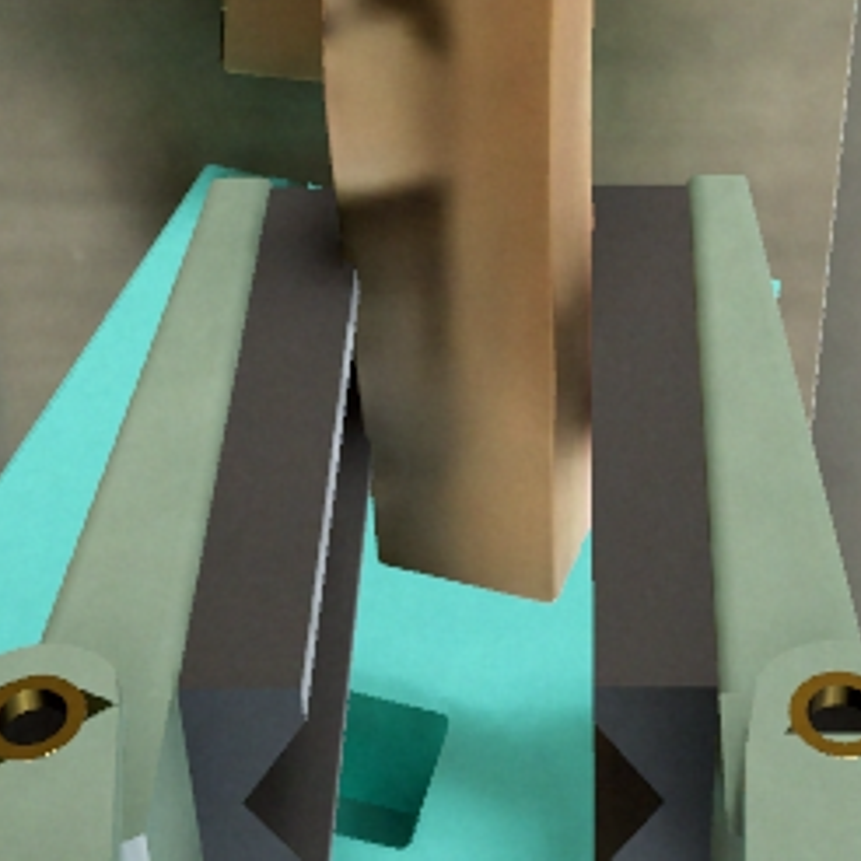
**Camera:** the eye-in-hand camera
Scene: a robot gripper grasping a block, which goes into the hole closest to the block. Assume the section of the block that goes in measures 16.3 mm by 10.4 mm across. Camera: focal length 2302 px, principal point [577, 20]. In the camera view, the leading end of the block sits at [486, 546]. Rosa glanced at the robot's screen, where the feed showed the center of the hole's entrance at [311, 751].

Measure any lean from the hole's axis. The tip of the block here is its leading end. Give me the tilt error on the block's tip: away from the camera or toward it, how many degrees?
Away from the camera, 3°
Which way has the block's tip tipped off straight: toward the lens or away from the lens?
Away from the lens, by 3°.
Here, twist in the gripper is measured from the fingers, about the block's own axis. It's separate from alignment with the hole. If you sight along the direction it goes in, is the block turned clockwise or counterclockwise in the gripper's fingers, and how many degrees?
Clockwise, 20 degrees
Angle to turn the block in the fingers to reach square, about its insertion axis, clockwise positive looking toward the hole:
-20°
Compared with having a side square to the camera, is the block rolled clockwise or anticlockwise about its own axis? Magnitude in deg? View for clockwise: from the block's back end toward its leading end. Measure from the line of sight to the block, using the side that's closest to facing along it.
Clockwise, 23 deg
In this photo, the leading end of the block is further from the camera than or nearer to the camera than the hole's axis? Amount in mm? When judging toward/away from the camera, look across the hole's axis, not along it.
Further, 0.3 mm
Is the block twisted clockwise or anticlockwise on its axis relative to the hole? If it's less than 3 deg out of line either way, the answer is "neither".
Clockwise
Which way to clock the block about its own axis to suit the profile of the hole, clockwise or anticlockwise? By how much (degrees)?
Anticlockwise, 8 deg
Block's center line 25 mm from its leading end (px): [477, 315]
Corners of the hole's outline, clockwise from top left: [223, 659], [455, 713], [406, 853], [159, 792]
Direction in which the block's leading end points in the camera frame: [0.01, 0.84, 0.54]
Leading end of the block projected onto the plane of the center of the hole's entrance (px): [465, 758]
